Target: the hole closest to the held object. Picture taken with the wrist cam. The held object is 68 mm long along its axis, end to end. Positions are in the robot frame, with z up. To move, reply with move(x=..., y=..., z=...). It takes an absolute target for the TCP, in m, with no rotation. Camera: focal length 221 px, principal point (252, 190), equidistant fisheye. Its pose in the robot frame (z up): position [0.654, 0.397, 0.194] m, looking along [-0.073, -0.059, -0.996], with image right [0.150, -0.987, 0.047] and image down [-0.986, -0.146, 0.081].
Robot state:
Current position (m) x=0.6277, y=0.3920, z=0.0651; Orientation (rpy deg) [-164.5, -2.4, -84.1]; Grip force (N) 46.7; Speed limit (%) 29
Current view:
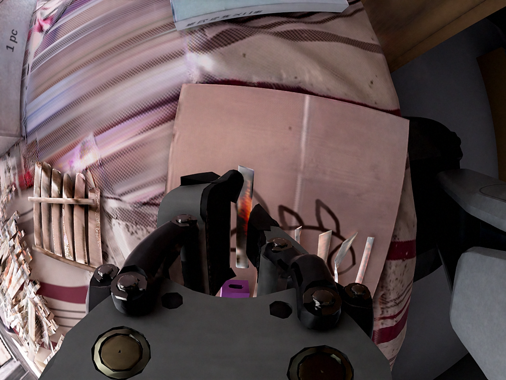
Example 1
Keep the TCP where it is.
move(x=0.6277, y=0.3920, z=0.0651)

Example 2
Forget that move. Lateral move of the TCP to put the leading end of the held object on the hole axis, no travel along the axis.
move(x=0.6239, y=0.3946, z=0.0746)
